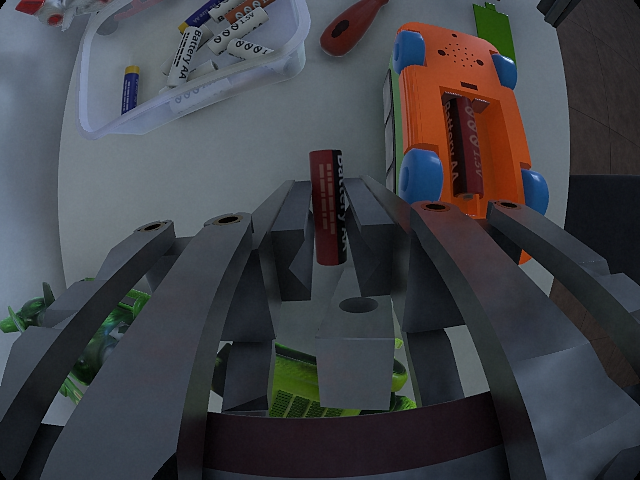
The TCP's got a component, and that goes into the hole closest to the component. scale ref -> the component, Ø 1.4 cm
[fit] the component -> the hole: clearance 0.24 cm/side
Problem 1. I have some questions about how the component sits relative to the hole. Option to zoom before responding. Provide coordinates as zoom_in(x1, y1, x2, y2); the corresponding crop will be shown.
zoom_in(220, 150, 450, 380)
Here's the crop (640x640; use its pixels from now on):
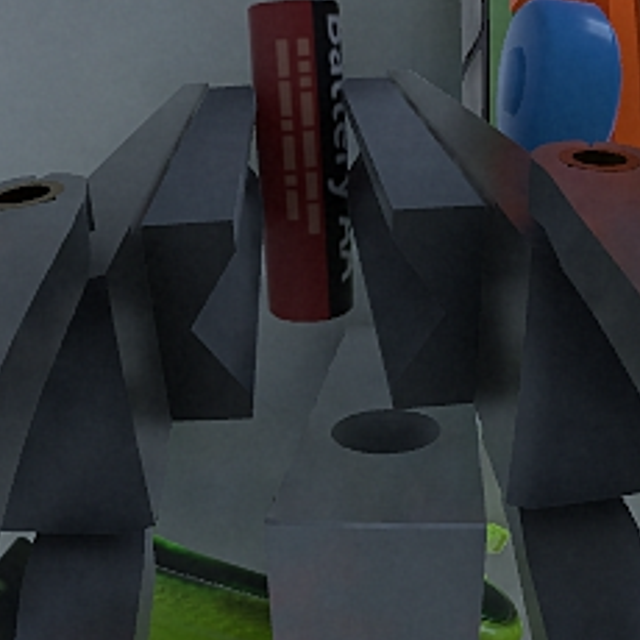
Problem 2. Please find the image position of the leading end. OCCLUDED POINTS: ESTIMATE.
(311, 316)
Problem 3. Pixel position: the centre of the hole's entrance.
(385, 430)
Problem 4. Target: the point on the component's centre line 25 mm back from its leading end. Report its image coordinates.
(302, 163)
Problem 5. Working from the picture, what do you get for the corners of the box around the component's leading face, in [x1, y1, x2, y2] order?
[270, 302, 353, 330]
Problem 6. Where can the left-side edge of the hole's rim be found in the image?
(330, 432)
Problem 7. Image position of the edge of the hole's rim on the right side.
(440, 427)
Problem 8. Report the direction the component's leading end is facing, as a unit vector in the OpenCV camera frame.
[0.07, 0.97, 0.25]
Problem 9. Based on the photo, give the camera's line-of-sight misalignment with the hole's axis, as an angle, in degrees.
66
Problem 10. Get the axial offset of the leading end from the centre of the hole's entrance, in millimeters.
20.9
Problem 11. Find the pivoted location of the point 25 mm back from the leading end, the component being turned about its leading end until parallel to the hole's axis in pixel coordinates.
(303, 162)
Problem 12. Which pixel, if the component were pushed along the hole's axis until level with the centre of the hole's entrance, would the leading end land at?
(317, 432)
